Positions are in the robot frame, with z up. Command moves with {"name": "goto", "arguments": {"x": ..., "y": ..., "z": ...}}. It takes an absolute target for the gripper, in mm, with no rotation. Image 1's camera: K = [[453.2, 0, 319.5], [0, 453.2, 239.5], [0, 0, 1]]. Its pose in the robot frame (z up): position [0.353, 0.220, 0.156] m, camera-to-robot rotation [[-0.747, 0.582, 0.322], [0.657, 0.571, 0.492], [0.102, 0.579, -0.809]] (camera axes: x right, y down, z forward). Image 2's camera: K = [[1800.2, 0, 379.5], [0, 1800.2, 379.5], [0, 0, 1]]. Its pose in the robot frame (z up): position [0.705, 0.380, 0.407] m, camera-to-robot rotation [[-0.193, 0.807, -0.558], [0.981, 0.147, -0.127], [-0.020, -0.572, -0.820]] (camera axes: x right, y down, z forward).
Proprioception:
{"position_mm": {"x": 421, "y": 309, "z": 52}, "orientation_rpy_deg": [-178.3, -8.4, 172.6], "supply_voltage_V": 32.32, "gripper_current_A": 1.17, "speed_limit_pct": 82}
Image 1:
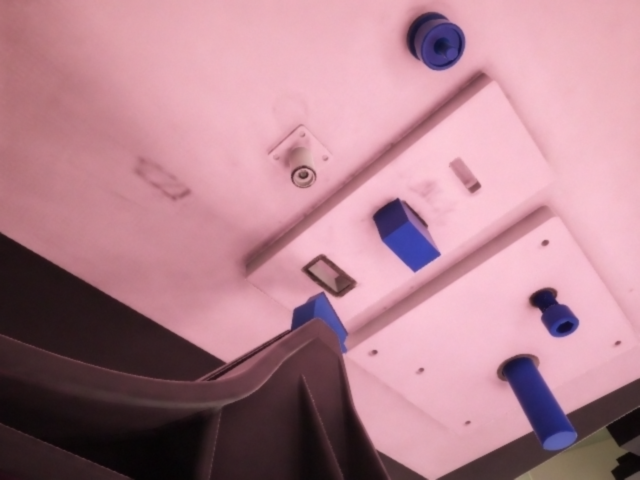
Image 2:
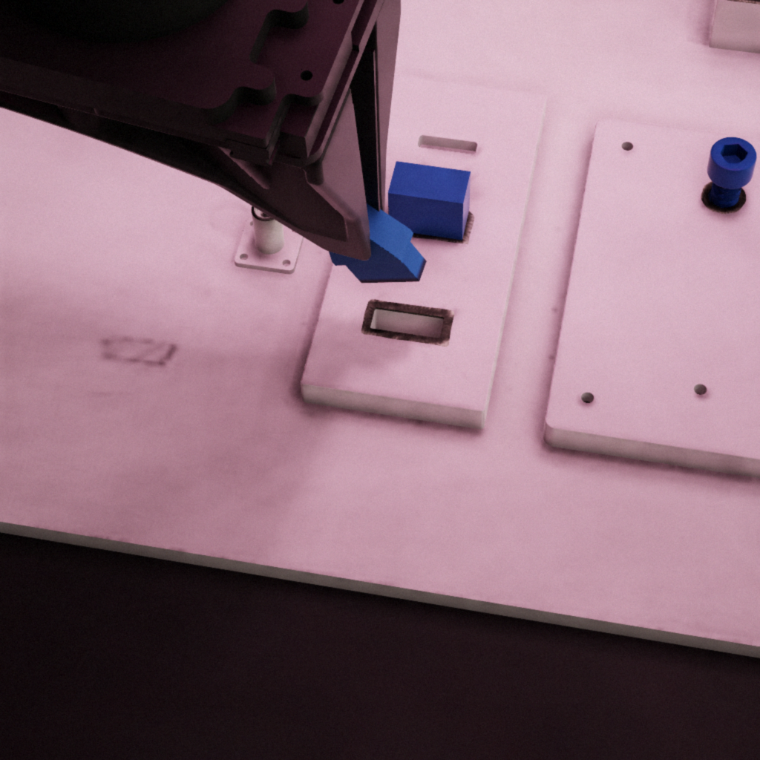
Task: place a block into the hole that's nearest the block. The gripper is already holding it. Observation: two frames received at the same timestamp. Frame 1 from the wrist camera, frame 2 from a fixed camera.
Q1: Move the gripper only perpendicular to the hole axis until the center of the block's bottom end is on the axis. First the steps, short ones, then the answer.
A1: Now at {"x": 421, "y": 309, "z": 52}
Move by {"x": -1, "y": 3, "z": 0}
x: 421 - 1 = 420
y: 309 + 3 = 312
z: 52 + 0 = 52
=> {"name": "goto", "arguments": {"x": 420, "y": 312, "z": 52}}
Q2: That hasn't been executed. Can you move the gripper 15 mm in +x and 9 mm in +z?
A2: {"name": "goto", "arguments": {"x": 436, "y": 309, "z": 61}}
